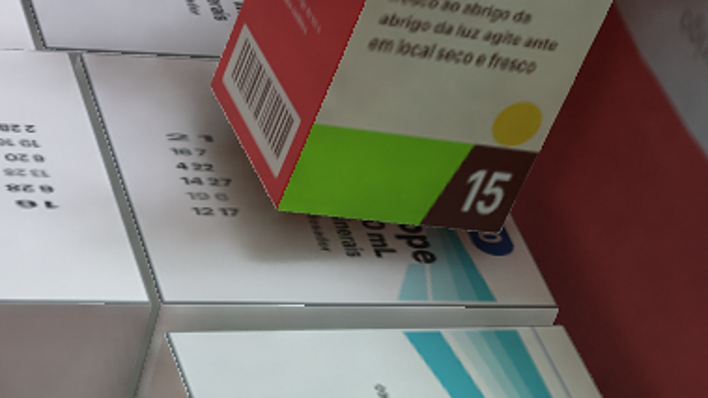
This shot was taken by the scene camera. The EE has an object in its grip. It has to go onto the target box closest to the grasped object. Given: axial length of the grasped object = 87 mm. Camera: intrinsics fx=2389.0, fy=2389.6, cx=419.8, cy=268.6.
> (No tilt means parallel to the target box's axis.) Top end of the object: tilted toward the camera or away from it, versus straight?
Away
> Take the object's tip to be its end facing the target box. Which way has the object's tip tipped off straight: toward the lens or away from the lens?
Toward the lens, by 6.5°.
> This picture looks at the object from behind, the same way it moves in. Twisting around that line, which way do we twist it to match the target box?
Clockwise.
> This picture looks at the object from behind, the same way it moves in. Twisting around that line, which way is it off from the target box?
Counterclockwise.
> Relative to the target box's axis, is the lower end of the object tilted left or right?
Left
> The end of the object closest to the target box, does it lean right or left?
It leans left.
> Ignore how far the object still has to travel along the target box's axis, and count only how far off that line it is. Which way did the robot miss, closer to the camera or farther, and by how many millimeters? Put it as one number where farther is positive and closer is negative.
-2 mm
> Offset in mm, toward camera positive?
2 mm
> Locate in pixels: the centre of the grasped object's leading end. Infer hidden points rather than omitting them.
(353, 160)
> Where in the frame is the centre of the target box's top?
(313, 176)
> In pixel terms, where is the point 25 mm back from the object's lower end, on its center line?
(412, 26)
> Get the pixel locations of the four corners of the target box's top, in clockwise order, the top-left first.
(75, 50), (441, 69), (562, 308), (160, 304)
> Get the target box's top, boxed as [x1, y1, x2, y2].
[75, 50, 562, 308]
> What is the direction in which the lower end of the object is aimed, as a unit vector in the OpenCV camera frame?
[-0.37, 0.79, 0.49]
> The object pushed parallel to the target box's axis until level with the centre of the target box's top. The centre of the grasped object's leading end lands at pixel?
(342, 194)
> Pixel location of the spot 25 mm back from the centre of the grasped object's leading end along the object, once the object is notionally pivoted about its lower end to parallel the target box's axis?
(396, 29)
